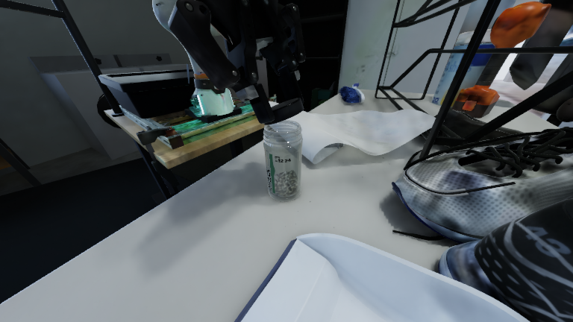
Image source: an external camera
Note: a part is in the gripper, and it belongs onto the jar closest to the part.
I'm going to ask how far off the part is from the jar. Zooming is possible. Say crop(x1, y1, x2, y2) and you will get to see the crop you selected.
crop(240, 60, 340, 160)
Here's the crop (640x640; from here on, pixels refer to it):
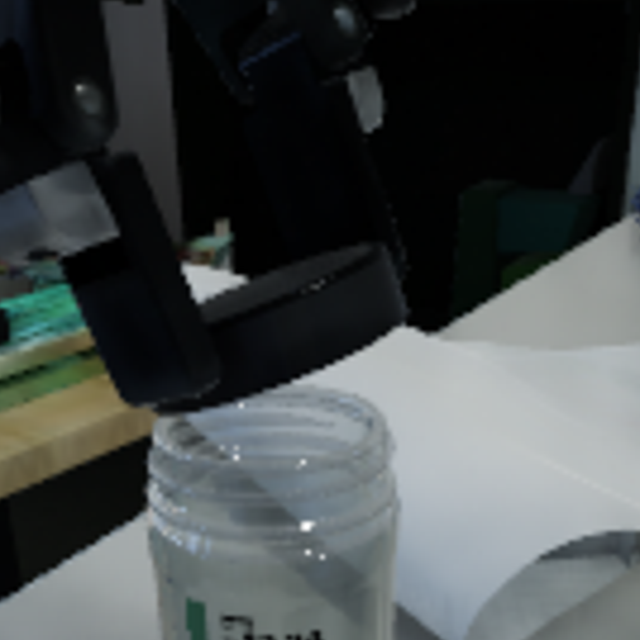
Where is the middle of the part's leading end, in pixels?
(278, 361)
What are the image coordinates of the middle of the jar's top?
(269, 420)
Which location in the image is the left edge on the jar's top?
(150, 424)
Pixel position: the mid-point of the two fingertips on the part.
(278, 353)
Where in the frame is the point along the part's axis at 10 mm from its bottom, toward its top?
(258, 308)
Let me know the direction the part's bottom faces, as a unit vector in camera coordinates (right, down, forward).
[0.35, 0.85, 0.39]
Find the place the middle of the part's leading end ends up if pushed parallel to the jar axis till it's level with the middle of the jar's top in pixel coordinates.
(279, 407)
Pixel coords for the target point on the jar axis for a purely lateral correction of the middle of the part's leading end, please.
(267, 373)
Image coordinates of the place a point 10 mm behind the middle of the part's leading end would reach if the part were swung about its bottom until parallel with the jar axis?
(276, 306)
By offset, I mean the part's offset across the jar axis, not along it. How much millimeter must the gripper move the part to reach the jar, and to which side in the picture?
2 mm to the left
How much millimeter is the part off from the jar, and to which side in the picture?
2 mm to the right
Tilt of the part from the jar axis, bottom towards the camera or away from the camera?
towards
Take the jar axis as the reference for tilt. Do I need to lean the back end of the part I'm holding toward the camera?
Yes.
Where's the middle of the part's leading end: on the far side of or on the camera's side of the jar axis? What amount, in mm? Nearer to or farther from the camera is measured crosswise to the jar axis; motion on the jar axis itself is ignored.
Hard to tell from this view: probably between 4 mm to the far side and 15 mm to the far side. I'd look again from closer, or from another side.
